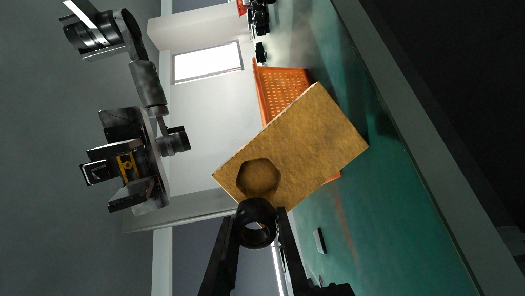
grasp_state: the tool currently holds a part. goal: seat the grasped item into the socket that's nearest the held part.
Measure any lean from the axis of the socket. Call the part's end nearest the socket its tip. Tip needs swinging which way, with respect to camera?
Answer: Away from the camera.
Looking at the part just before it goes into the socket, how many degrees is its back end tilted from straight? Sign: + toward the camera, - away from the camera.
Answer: -5°
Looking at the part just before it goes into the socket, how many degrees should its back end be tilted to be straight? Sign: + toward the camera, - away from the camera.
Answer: +5°
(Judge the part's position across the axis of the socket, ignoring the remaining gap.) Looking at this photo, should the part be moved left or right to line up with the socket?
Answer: It should be moved right.
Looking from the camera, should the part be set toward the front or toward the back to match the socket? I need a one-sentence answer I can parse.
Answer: It should be set toward the front.
